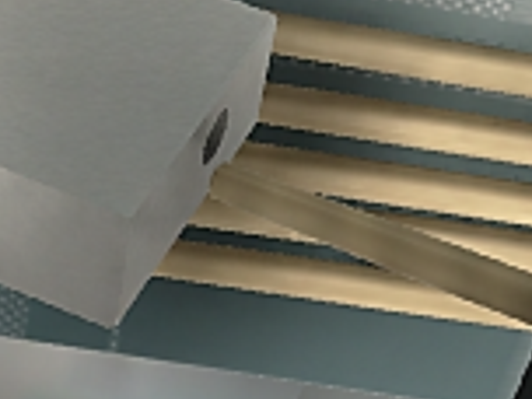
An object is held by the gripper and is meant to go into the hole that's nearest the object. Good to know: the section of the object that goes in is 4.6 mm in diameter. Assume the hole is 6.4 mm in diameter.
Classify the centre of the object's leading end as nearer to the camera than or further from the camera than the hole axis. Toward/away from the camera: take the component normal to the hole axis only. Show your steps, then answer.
Leading end at (213, 178), hole at (215, 136)
Gap along the axis ≈ 2.1 mm
Pushed straight in, it lands at (195, 170)
Its miss has a component of 5.9 px nearer to the camera
Scale that way ≈ 2.13 px/mm
Offset = 5.9 / 2.13 = 2.8 mm
Final answer: nearer
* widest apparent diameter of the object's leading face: 39 px
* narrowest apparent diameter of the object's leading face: 11 px
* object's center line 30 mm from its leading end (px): (478, 278)
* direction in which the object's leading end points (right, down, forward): [-0.93, -0.33, 0.17]
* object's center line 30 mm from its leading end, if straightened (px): (479, 282)
